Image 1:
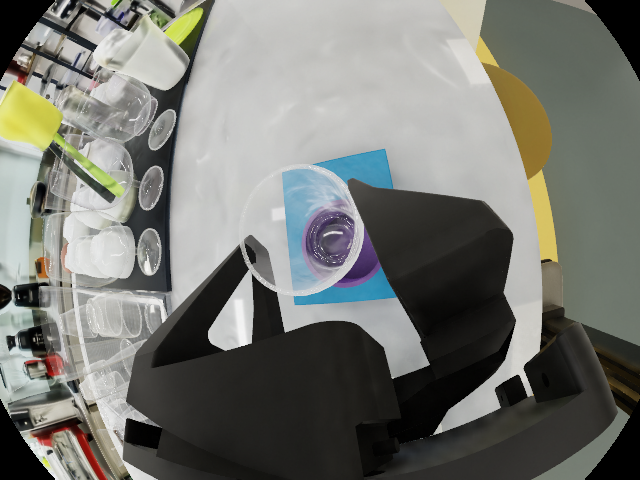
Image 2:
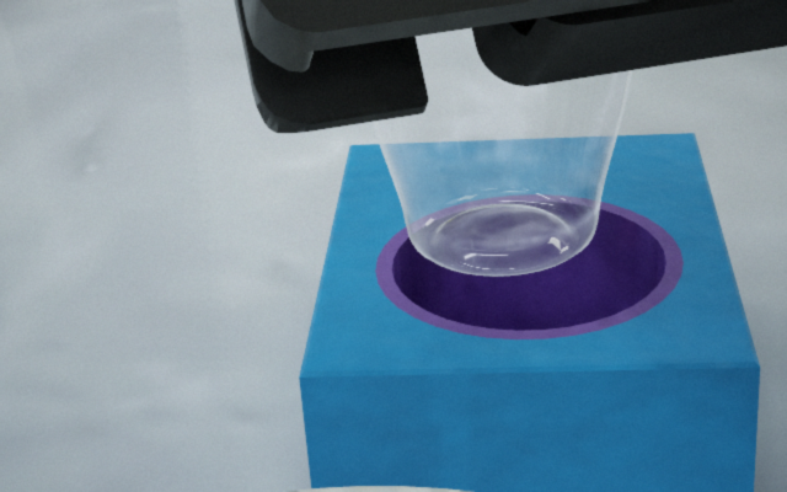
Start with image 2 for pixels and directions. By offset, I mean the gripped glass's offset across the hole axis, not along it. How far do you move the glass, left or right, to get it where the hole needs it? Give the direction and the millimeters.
4.5 mm right
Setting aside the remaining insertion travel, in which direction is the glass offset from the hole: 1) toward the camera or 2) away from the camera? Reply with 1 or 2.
2
